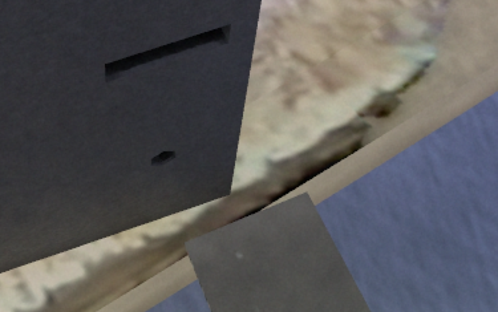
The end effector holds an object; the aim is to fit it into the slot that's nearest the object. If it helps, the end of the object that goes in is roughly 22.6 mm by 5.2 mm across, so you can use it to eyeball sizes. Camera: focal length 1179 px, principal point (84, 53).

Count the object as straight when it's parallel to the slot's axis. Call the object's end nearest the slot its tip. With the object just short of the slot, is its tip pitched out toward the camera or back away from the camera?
Out toward the camera
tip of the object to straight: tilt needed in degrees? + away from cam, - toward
+3°
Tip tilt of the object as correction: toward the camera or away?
As correction, the tip should be tilted 3° away from the camera.
